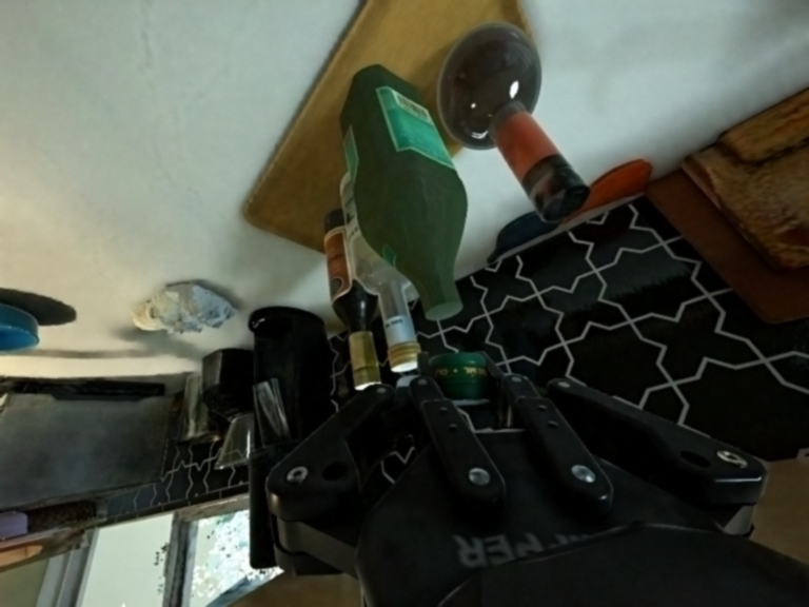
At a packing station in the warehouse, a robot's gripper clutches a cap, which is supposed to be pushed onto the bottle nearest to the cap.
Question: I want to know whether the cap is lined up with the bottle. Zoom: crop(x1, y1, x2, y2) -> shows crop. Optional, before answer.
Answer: crop(320, 250, 520, 450)
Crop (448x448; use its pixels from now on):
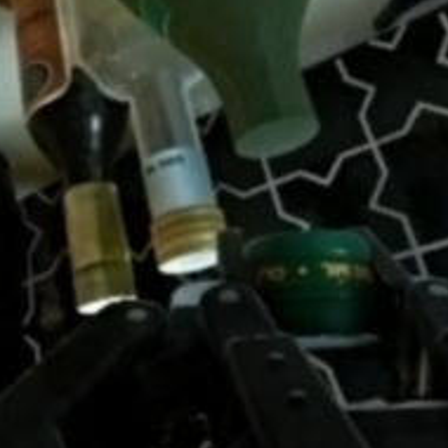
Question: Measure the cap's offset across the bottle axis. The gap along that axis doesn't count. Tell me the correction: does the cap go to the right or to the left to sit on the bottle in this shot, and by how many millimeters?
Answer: To the right, 2 millimeters
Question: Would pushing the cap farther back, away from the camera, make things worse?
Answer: No
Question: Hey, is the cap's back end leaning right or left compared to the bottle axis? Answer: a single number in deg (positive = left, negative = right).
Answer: 11
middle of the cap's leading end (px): (303, 244)
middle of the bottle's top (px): (277, 138)
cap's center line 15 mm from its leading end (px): (309, 307)
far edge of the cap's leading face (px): (307, 257)
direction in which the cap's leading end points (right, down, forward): [-0.02, -0.90, 0.43]
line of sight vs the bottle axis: 67°
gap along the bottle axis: 34 mm
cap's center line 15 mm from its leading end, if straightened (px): (322, 305)
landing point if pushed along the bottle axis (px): (266, 127)
